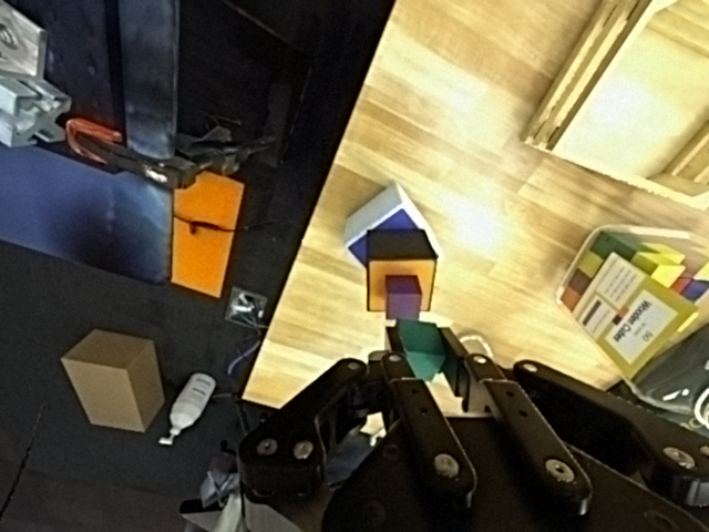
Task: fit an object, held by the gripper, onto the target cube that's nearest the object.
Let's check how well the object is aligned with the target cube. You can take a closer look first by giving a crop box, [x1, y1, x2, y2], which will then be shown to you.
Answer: [330, 250, 460, 380]
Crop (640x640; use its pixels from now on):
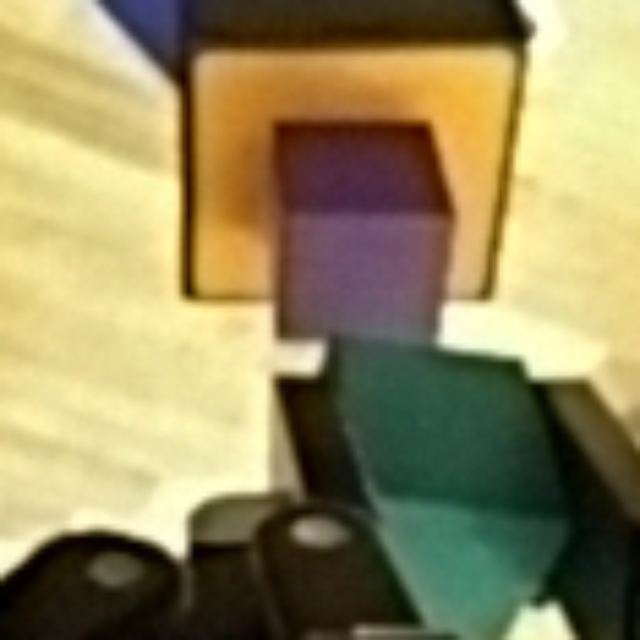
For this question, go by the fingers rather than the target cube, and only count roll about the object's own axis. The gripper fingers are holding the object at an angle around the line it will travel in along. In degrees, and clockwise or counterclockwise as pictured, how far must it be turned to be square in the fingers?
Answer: 10 degrees, counterclockwise
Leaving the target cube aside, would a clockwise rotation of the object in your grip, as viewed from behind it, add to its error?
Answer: Yes
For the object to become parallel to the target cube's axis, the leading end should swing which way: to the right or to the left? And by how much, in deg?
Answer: 1° left
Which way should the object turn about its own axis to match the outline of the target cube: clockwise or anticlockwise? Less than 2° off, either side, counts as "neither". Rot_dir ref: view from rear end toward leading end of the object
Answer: Anticlockwise
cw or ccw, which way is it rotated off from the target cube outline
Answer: cw
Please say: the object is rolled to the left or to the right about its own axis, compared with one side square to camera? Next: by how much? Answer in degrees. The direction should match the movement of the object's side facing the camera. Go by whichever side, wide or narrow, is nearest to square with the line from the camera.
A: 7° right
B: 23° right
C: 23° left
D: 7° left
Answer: B
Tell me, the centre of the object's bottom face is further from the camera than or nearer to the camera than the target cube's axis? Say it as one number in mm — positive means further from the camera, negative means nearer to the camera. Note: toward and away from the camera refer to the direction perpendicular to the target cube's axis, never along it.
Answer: -2
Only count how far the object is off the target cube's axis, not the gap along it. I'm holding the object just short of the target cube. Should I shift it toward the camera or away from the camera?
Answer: I should shift it away from the camera.
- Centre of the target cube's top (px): (364, 283)
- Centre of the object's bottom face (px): (401, 407)
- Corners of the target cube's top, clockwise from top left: (282, 213), (462, 215), (441, 349), (273, 346)
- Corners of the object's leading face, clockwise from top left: (329, 325), (528, 353), (466, 482), (283, 458)
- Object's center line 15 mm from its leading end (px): (418, 504)
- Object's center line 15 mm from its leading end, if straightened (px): (418, 500)
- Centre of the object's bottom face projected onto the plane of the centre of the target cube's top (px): (375, 271)
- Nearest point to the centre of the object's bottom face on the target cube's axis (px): (388, 420)
